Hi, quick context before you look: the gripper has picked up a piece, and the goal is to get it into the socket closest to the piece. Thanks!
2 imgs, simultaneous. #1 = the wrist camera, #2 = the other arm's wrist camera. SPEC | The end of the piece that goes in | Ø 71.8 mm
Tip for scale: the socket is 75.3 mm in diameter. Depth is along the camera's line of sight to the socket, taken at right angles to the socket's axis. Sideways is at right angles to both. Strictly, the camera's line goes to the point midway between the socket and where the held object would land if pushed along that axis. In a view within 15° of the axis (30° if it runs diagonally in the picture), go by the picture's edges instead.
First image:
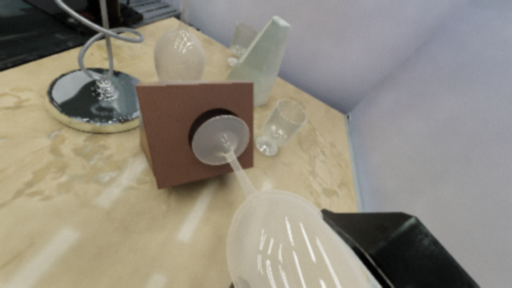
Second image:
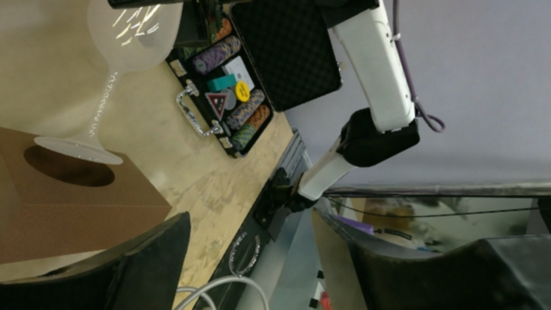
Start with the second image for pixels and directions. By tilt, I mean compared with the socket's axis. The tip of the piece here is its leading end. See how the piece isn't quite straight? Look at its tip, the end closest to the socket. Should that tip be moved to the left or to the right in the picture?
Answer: Left
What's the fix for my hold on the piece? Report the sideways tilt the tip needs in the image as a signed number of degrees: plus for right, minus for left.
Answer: -7°
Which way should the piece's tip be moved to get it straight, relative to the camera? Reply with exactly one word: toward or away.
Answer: away
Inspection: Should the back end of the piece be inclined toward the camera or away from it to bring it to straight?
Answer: The back end should be inclined 14° toward the camera.
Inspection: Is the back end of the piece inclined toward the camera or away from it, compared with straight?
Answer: The back end is inclined 14° away from the camera.
